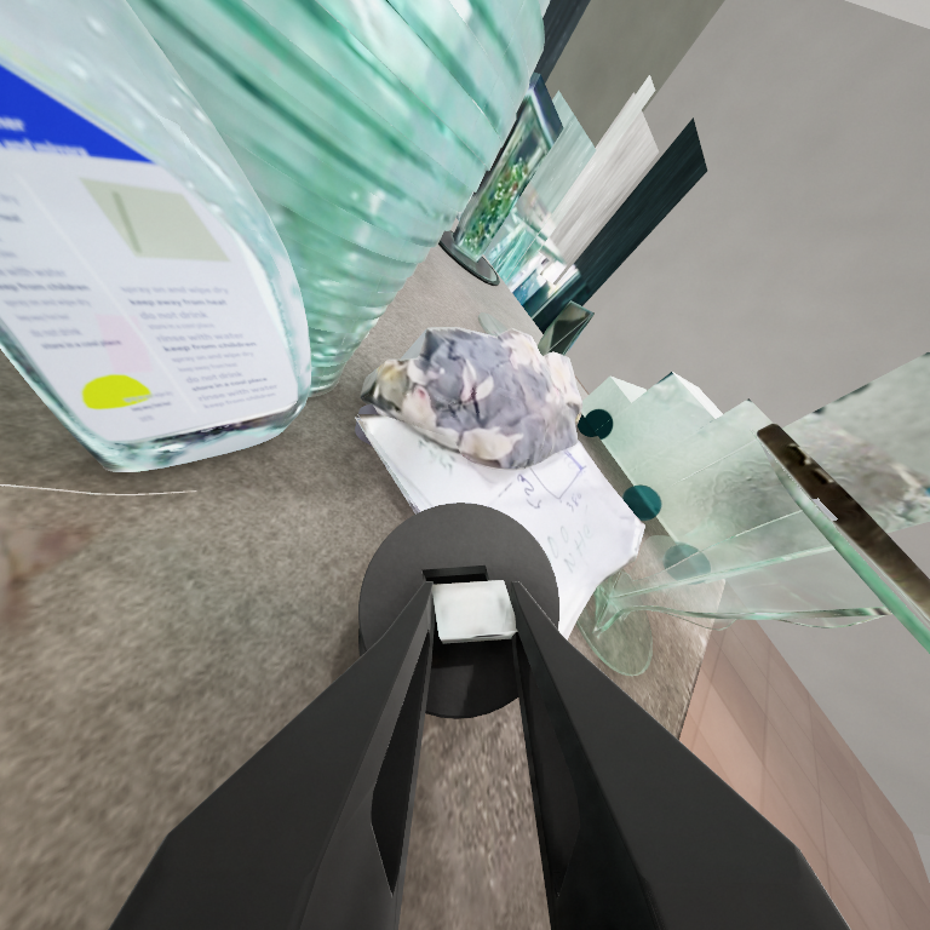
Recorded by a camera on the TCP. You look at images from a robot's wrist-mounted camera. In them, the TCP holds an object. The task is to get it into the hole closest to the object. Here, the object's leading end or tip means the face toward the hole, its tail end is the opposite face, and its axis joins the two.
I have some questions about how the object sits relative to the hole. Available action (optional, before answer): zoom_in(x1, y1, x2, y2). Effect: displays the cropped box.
zoom_in(370, 480, 580, 690)
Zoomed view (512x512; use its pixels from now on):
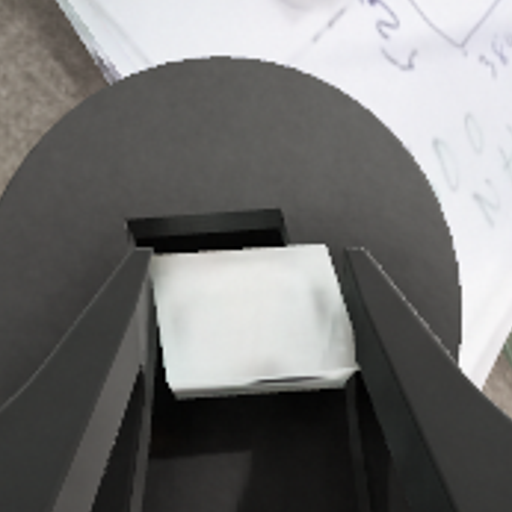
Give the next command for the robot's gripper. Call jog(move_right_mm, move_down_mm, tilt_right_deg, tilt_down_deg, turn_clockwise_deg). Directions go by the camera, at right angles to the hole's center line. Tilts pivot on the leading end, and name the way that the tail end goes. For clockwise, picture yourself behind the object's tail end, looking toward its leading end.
jog(-5.6, -9.9, -1, 1, 0)
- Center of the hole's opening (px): (214, 267)
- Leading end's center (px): (250, 334)
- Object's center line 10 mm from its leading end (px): (251, 320)
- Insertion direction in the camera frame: [0.03, 0.59, 0.81]
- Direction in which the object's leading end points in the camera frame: [0.01, 0.60, 0.80]
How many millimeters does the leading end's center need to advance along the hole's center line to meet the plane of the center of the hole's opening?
Can't tell exactly from nearly end-on: about 0 to 11 mm. A side view would help.
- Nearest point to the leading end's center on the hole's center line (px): (214, 265)
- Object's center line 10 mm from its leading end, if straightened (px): (249, 321)
